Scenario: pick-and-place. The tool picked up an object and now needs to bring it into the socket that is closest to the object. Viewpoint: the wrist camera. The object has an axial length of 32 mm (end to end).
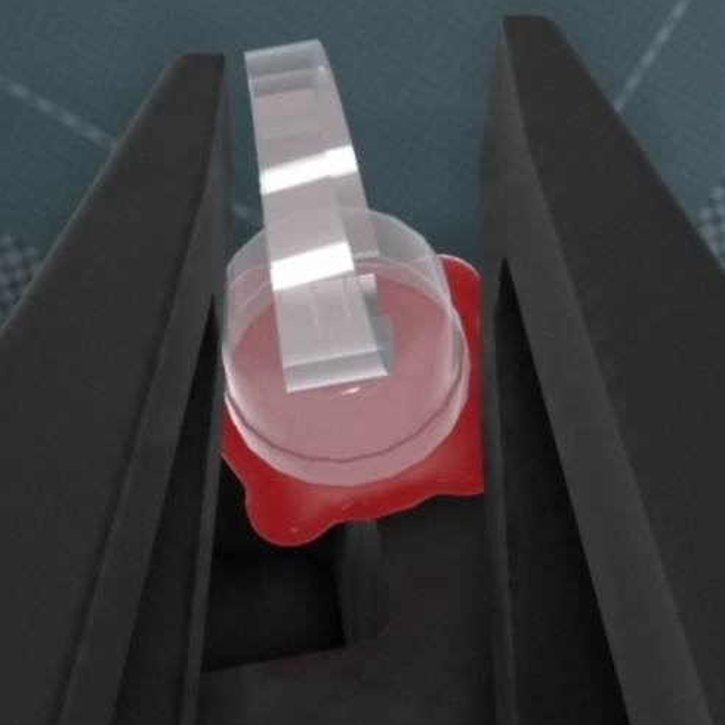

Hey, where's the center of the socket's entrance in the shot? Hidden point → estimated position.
[237, 535]
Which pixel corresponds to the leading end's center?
[355, 399]
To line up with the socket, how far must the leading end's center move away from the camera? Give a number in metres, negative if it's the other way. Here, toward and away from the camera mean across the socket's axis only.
-0.0046
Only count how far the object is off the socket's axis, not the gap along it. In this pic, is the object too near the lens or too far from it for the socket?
Too far
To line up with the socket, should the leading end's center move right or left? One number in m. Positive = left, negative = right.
+0.0069
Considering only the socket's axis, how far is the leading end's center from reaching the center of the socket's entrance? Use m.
0.0124 m
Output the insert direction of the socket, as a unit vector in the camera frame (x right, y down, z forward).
[-0.10, 0.65, 0.76]
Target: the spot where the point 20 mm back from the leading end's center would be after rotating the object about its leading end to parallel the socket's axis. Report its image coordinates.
[394, 198]
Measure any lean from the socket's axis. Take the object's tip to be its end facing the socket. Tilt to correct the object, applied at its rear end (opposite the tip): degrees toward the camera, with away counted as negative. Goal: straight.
-9.9°
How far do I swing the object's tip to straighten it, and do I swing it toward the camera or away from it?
9.9°, toward the camera
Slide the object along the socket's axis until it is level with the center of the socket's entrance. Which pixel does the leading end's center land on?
[336, 499]
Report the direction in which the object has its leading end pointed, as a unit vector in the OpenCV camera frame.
[0.14, 0.53, 0.84]
